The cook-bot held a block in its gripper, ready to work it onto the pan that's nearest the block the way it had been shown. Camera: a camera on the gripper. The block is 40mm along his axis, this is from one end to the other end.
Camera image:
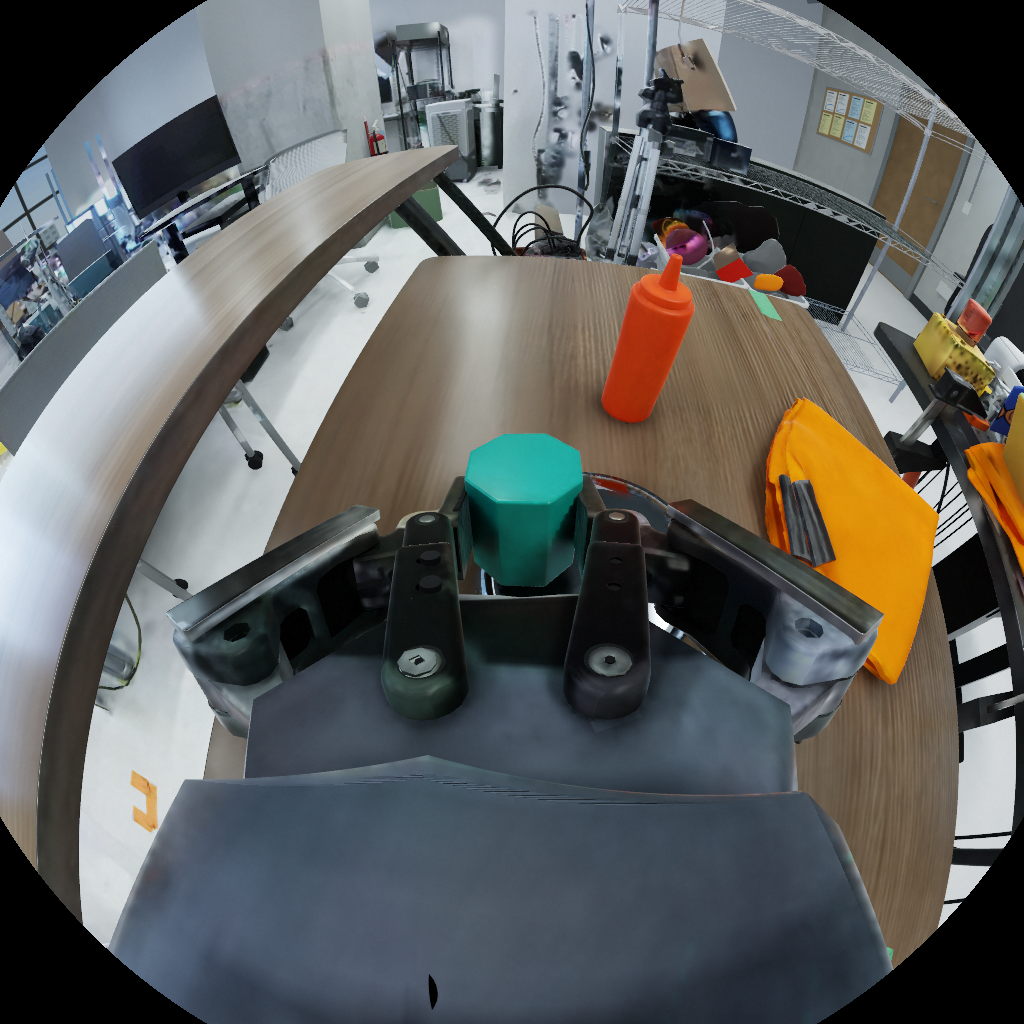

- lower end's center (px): (524, 547)
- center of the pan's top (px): (597, 565)
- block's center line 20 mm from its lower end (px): (525, 509)
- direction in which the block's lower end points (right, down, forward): [0.02, 0.74, 0.68]
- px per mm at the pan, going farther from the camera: 2.1
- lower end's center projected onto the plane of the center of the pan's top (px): (524, 567)

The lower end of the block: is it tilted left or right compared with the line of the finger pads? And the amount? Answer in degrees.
1° left

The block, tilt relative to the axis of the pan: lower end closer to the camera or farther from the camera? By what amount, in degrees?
15° closer

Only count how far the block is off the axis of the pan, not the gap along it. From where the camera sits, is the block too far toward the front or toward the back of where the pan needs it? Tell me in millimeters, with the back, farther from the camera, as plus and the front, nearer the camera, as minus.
-7.8 mm

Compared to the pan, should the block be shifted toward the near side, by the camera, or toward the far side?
Toward the far side, 7.8 mm.
